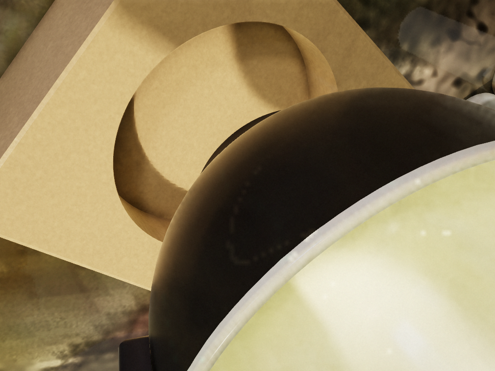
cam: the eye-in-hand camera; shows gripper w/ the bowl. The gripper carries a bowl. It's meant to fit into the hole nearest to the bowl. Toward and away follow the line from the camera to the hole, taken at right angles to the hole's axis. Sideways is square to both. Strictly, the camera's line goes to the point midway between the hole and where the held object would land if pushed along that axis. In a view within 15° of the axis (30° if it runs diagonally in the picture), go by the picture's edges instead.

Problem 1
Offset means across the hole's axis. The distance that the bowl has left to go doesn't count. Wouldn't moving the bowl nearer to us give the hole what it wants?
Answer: No
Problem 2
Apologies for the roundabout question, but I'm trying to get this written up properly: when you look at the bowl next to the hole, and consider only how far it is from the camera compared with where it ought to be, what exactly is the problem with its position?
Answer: It's too close to the camera
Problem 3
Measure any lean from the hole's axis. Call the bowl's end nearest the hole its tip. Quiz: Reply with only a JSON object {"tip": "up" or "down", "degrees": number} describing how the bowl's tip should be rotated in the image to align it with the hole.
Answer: {"tip": "down", "degrees": 5}
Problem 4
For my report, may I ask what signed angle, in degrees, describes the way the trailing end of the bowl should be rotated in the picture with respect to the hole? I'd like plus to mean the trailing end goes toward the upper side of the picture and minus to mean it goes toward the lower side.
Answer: +5°
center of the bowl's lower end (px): (274, 184)
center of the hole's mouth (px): (235, 146)
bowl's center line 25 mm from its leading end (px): (316, 237)
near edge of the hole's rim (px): (154, 66)
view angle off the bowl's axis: 47°
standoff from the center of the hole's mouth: 0.0388 m
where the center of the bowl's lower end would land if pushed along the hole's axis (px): (217, 128)
